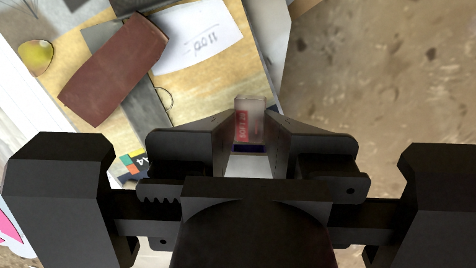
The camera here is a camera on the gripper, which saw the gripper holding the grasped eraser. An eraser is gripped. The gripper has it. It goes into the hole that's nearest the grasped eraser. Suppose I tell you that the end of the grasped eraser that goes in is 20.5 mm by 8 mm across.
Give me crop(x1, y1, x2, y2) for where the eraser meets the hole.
crop(200, 70, 300, 170)
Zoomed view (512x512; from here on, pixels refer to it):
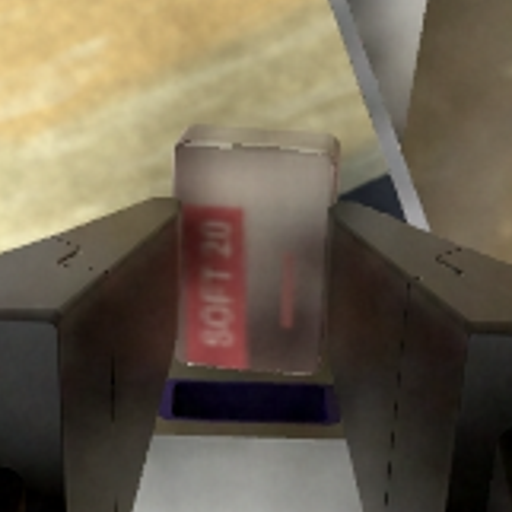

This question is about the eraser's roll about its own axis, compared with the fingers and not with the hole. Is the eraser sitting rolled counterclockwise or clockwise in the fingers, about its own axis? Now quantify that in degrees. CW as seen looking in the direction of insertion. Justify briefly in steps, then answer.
Across its leading end, its midline runs from (177, 353) to (323, 366)
Square in the fingers, that would run from (176, 357) to (323, 361)
So it's rolled about 8° clockwise
Final answer: 8 degrees clockwise

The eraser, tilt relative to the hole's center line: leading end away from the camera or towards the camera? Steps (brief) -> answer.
If it were straight, the eraser would be seen about 58° from end-on
It's seen about 63° from end-on
Its back end leans 63 - 58 = 5° away from the camera, so its leading end points towards the camera
Final answer: towards

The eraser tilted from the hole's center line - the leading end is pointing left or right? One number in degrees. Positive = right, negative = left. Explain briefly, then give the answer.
Leading end at (249, 359)
30 mm back along its center line: (257, 149)
If it were straight, that would be at (258, 157)
The difference has a component of 1.2 px left
At about 7.94 px/mm, that's 1.2 / 7.94 = 0.2 mm
Its back end leans asin(0.2 / 30) = 0° that way
Final answer: 0

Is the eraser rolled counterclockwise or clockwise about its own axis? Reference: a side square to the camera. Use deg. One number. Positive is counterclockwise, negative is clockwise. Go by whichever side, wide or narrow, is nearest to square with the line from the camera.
-7

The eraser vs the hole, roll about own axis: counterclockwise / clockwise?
clockwise
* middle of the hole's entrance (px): (249, 401)
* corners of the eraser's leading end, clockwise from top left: (182, 340), (326, 353), (321, 380), (171, 366)
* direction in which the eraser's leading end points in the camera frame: [-0.02, 0.90, 0.44]
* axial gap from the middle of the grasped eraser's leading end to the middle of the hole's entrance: 6.9 mm
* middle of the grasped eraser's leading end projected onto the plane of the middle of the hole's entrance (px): (248, 401)
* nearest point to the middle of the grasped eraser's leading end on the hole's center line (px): (251, 359)
